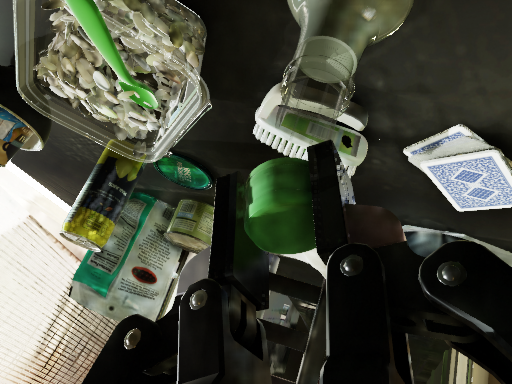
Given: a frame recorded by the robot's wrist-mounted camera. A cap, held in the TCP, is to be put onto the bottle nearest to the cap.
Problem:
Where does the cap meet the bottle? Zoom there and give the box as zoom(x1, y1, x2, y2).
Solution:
zoom(210, 50, 410, 250)
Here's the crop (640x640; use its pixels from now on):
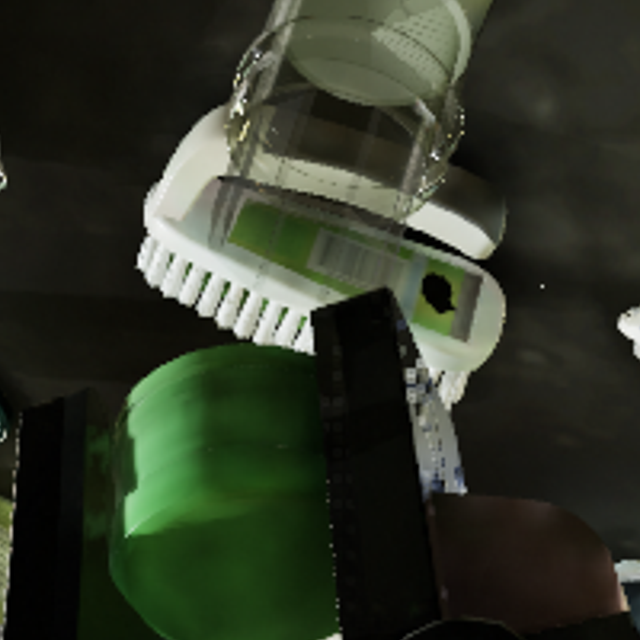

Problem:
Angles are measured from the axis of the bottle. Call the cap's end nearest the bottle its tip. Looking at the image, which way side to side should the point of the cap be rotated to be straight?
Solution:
Right

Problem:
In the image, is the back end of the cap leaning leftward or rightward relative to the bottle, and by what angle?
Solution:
Rightward, 15°

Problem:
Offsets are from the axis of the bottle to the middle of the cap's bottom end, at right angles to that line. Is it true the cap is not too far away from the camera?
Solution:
No

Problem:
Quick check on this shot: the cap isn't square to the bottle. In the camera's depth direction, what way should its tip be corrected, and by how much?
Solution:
Toward the camera, 18°

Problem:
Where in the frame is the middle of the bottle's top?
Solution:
(299, 253)

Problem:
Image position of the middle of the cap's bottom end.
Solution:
(244, 435)

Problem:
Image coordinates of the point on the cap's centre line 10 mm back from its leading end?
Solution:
(248, 515)

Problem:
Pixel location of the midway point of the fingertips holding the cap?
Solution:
(243, 406)

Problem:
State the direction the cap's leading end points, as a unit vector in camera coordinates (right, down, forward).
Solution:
[0.01, -0.75, 0.67]

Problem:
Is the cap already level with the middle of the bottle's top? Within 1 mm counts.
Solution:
no

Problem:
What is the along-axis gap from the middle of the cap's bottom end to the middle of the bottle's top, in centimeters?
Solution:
2.05

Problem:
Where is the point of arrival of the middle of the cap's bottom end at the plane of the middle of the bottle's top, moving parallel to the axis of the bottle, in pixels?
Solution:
(298, 267)
